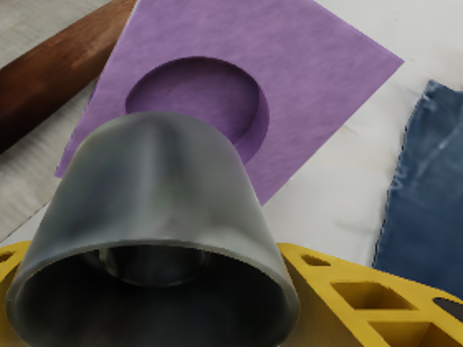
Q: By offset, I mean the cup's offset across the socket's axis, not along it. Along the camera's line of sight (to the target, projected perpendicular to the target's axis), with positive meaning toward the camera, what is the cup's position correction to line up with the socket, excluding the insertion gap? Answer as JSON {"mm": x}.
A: {"mm": -4}

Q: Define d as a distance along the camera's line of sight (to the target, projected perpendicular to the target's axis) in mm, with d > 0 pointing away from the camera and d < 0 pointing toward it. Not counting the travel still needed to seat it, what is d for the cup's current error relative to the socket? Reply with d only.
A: -4

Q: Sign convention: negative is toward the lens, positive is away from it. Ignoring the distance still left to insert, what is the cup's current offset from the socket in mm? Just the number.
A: -4

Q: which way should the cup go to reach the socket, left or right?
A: right

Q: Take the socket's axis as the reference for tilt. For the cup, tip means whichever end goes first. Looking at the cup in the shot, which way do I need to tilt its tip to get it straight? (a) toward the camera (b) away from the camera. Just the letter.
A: b

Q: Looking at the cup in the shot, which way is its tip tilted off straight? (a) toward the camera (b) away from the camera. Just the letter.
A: a

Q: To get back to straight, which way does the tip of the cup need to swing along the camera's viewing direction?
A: Away from the camera
